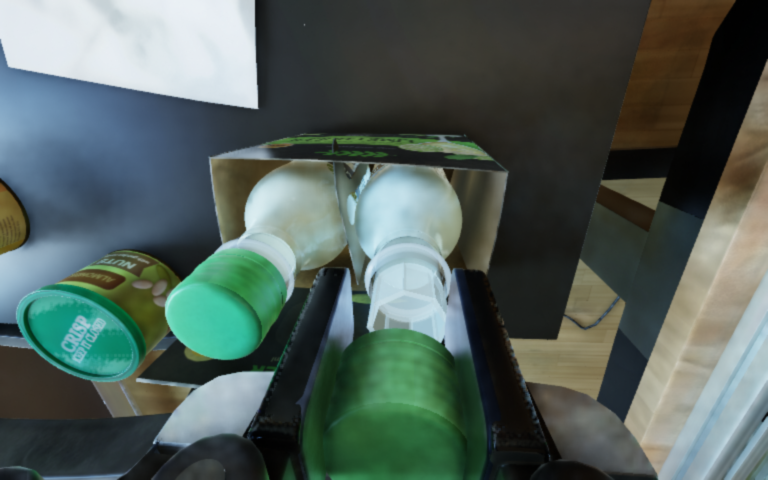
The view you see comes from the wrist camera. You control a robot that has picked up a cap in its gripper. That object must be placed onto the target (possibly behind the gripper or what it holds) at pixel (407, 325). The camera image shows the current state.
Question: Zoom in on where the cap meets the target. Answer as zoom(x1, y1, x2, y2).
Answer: zoom(240, 170, 550, 480)
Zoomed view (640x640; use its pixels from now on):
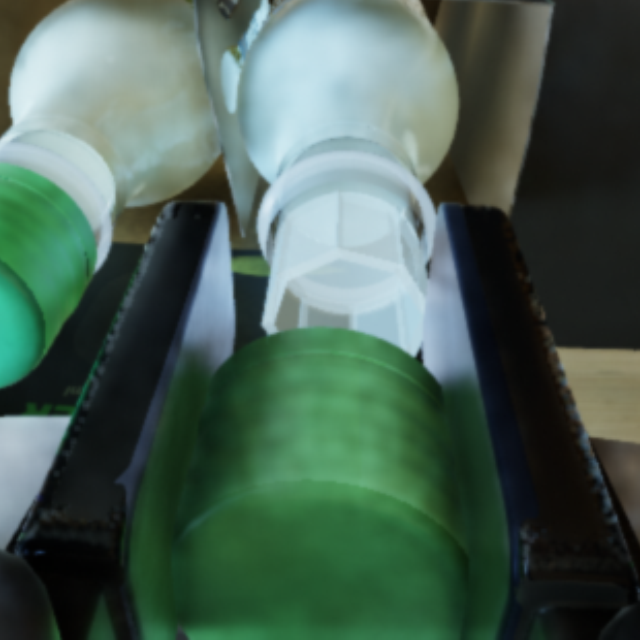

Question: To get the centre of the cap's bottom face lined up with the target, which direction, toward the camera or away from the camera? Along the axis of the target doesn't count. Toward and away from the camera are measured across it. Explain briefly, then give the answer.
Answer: Leading end at (325,429), target at (346,320)
Gap along the axis ≈ 14.7 mm
Pushed straight on, it lands at (328,331)
Its miss has a component of 11.2 px away from the camera
Scale that way ≈ 6.45 px/mm
Offset = 11.2 / 6.45 = 1.7 mm
=> Toward

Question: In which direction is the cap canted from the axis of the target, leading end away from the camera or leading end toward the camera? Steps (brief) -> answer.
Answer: If it were straight, the cap would be seen about 49° from end-on
It's seen about 46° from end-on
Its back end leans 49 - 46 = 3° toward the camera, so its leading end points away from the camera
=> Away

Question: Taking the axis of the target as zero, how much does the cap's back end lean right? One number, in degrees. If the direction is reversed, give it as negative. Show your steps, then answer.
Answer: Leading end at (325,429)
10 mm back along its center line: (321,519)
If it were straight, that would be at (321,523)
The difference has a component of 0.8 px left
At about 11.41 px/mm, that's 0.8 / 11.41 = 0.1 mm
Its back end leans asin(0.1 / 10) = 1° that way, so its leading end points right
=> -1

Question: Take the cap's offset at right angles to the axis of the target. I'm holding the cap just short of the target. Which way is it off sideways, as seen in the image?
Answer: Left.

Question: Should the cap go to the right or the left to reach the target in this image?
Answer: The right

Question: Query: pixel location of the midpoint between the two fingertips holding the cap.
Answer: (330,272)

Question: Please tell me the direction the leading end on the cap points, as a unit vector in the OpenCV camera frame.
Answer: [0.07, -0.37, 0.92]
